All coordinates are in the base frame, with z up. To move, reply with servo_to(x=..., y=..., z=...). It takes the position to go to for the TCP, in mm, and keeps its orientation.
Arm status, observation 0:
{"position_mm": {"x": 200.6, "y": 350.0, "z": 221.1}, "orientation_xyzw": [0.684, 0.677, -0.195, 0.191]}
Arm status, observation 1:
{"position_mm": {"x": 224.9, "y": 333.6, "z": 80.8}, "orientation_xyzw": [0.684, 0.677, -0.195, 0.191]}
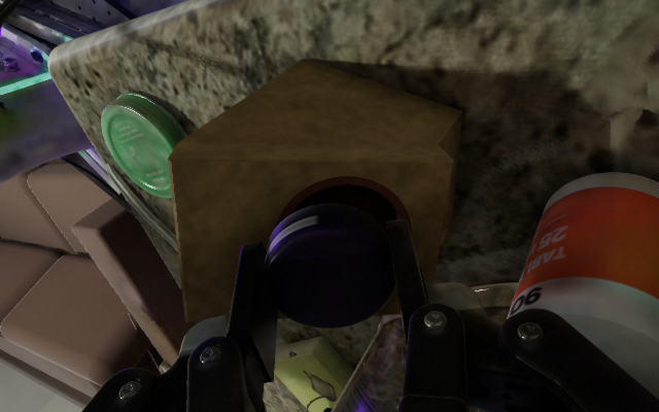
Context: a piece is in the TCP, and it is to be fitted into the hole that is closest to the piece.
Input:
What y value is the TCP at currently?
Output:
333.6 mm
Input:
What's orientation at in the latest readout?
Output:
[0.684, 0.677, -0.195, 0.191]
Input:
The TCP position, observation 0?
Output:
{"x": 200.6, "y": 350.0, "z": 221.1}
